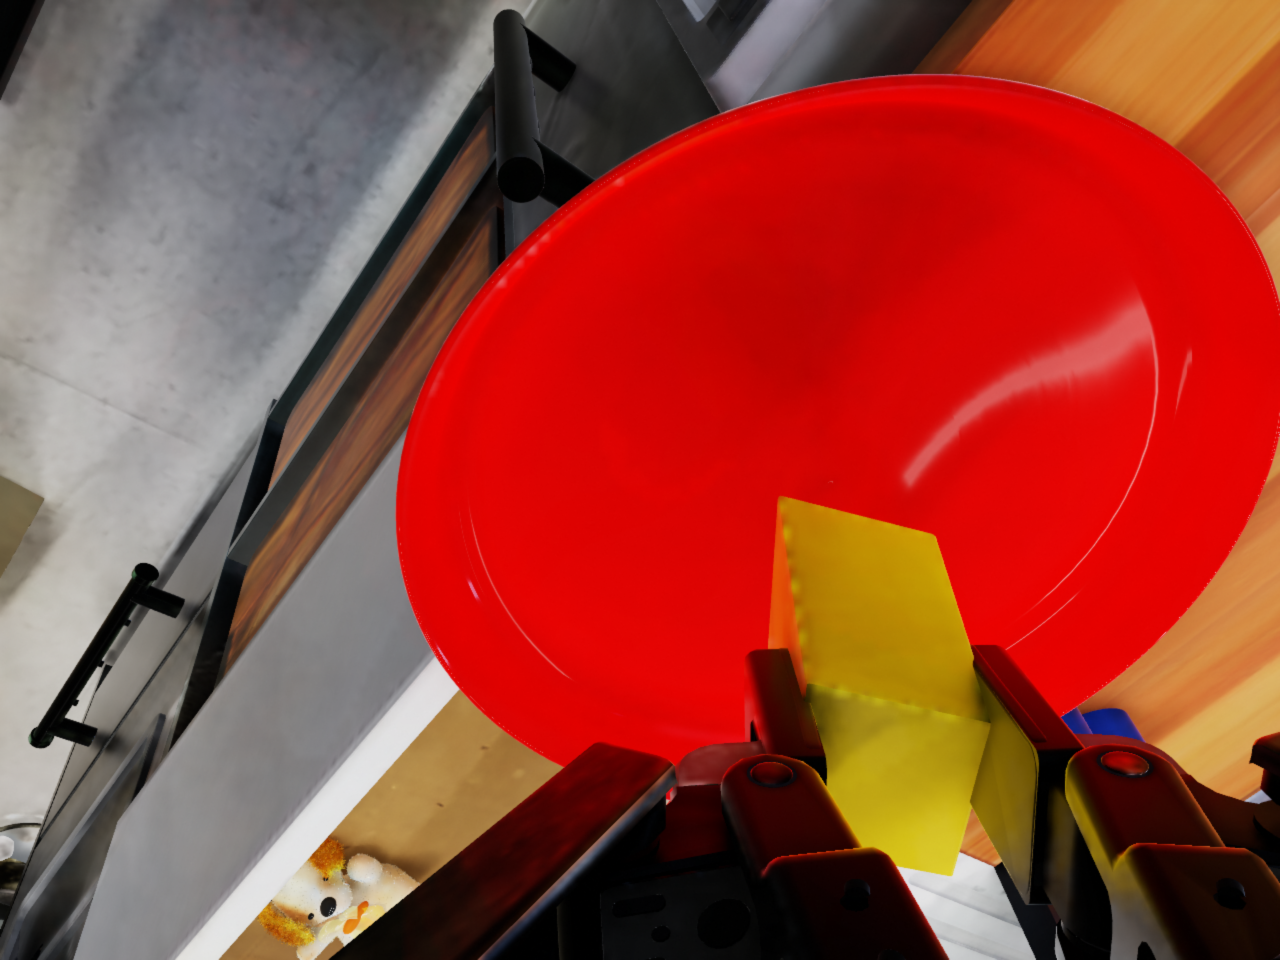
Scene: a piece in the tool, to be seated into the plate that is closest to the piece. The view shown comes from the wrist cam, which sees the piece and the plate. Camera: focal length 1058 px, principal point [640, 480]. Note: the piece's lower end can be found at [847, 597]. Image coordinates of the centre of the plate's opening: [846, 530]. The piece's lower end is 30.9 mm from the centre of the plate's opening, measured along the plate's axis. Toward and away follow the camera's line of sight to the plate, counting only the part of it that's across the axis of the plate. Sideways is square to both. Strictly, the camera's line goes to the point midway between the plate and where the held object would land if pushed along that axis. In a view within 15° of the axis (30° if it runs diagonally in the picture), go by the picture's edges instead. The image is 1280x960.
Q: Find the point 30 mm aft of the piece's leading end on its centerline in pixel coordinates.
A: [875, 735]
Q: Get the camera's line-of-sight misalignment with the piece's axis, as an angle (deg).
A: 46°
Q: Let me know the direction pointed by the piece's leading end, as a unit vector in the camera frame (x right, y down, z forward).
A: [0.01, -0.62, 0.78]
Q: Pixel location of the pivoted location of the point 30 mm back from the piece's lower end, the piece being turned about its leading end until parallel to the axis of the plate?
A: [900, 729]
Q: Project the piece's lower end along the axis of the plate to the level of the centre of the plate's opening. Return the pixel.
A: [804, 492]
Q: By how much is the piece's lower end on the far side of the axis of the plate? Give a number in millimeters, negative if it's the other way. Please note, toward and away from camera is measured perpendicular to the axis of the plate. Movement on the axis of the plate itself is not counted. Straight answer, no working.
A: -13.7
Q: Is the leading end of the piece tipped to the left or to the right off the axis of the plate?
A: right
